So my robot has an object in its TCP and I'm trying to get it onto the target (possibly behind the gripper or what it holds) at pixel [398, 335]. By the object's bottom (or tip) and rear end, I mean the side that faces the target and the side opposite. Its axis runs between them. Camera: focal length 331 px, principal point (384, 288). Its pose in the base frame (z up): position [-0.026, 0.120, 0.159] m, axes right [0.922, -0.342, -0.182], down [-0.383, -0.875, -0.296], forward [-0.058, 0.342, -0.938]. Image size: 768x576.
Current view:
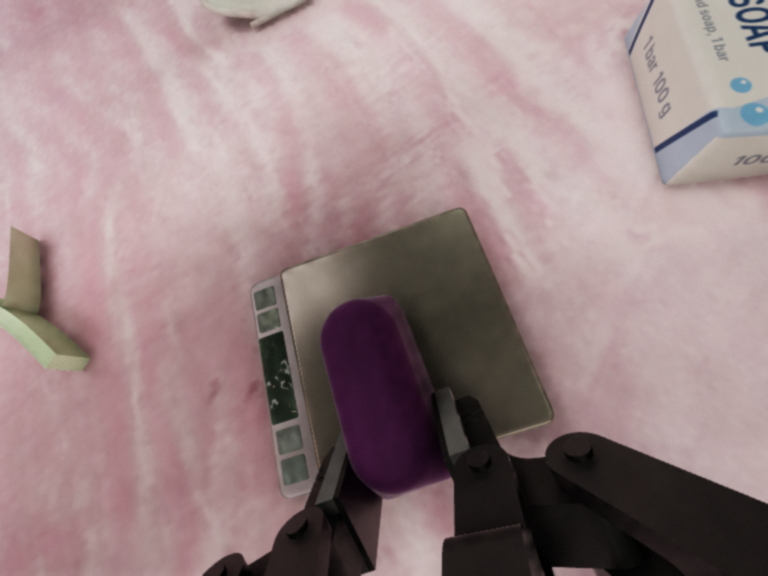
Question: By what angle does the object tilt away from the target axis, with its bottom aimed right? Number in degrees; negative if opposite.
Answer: 4
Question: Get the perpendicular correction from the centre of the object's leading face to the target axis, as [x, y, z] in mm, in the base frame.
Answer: [8.0, 20.4, 0.0]
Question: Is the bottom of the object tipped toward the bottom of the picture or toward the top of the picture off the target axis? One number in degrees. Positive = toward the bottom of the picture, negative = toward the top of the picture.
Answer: 0
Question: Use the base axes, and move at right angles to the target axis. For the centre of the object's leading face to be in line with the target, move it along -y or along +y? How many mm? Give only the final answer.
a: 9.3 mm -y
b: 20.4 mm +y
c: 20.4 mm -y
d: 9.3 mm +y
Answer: b
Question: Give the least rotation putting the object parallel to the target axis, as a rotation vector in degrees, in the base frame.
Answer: [2, 3, 0]
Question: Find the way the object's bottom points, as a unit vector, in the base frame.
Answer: [0.06, -0.03, -1.00]
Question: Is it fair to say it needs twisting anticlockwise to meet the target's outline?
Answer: No
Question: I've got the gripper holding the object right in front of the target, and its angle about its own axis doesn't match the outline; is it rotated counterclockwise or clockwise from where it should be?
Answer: It's rotated 3° counterclockwise from where it should be.
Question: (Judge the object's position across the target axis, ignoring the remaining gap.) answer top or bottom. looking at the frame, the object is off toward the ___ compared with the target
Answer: bottom
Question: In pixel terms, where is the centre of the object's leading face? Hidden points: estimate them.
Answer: (396, 389)
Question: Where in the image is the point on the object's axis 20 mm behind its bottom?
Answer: (383, 388)
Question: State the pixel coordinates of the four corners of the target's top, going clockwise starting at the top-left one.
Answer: (277, 269), (464, 203), (561, 424), (319, 494)
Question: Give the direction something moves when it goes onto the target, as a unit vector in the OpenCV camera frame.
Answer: [0.18, 0.30, 0.94]
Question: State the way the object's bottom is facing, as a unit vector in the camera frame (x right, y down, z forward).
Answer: [0.25, 0.30, 0.92]
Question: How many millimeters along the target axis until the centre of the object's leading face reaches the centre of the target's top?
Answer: Hard to tell when looking along the axis: roughly 4 to 19 mm. A side view would help.
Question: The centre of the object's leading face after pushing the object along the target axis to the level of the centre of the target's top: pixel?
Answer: (398, 389)
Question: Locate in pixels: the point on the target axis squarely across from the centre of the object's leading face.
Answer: (396, 333)
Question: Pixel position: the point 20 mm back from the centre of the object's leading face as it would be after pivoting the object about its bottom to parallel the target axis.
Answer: (387, 388)
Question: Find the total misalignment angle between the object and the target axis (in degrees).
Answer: 4
